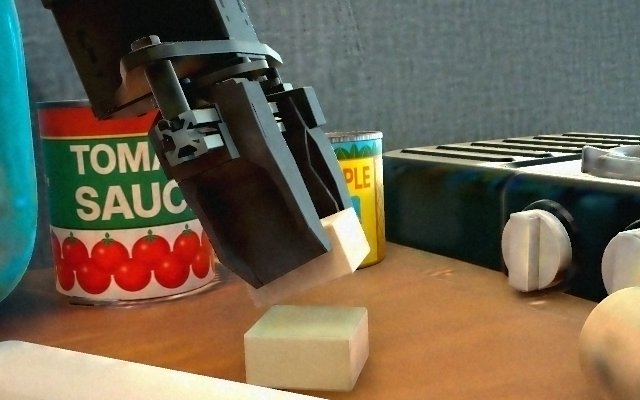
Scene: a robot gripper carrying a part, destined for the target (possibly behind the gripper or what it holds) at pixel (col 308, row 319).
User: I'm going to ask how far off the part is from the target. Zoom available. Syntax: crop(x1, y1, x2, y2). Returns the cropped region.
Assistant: crop(190, 130, 450, 390)
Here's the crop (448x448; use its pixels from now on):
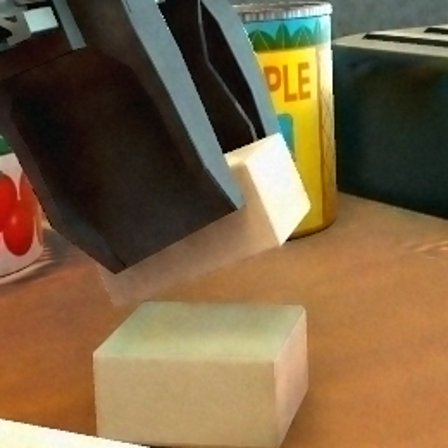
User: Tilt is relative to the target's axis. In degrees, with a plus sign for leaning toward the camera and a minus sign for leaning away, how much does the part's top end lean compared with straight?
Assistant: -6°
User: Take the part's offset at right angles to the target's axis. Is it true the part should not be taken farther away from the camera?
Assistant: Yes
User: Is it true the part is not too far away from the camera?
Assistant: No
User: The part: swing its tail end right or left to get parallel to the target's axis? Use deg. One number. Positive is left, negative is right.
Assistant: -20
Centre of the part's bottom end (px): x=218, y=257
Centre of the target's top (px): x=203, y=327
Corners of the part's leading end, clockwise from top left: x=113, y=311, x=165, y=264, x=313, y=207, x=282, y=248
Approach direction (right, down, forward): [0.04, 0.99, 0.15]
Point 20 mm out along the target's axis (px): x=198, y=209
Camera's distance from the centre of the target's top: 23.4 cm
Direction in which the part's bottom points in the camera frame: [0.39, 0.92, 0.04]
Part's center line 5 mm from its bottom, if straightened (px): x=217, y=227
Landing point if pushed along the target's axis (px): x=221, y=323
